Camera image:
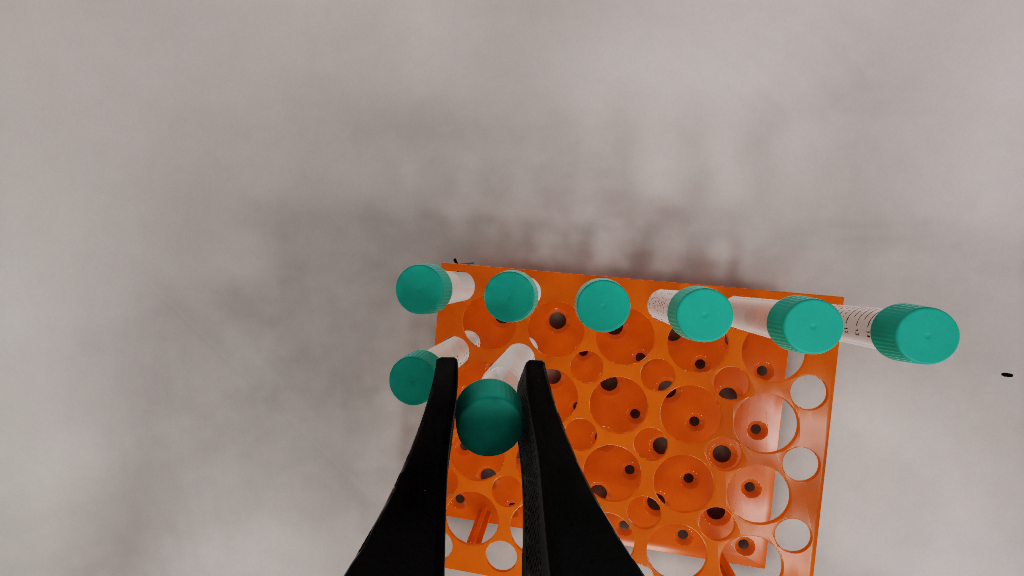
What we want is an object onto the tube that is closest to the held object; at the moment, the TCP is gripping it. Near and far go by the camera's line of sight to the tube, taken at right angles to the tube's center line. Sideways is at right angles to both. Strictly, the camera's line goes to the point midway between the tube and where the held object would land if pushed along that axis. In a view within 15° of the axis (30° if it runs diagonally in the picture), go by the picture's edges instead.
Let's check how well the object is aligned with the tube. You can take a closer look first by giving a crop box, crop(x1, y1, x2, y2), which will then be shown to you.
crop(420, 340, 540, 460)
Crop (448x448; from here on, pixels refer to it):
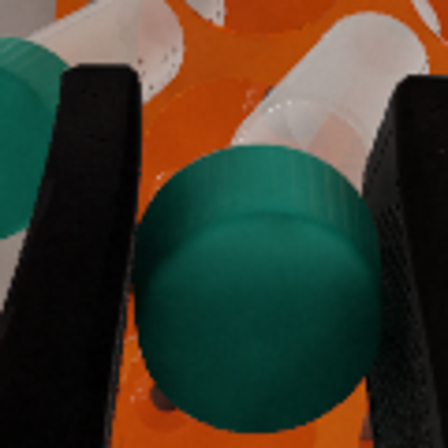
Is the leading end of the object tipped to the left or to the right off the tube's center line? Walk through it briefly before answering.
Leading end at [255, 257]
10 mm back along its center line: [261, 317]
If it were straight, that would be at [232, 296]
The difference has a component of 36.2 px to the right
At about 12.58 px/mm, that's 36.2 / 12.58 = 2.9 mm
Its rear end leans asin(2.9 / 10) = 17° that way, so its leading end points to the left
Answer: Left
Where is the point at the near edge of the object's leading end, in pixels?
[319, 156]
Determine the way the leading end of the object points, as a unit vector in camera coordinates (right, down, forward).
[-0.10, -0.19, 0.98]
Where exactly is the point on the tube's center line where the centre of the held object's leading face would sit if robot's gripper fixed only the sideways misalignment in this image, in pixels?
[252, 256]
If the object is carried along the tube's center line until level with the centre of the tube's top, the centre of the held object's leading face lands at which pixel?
[306, 174]
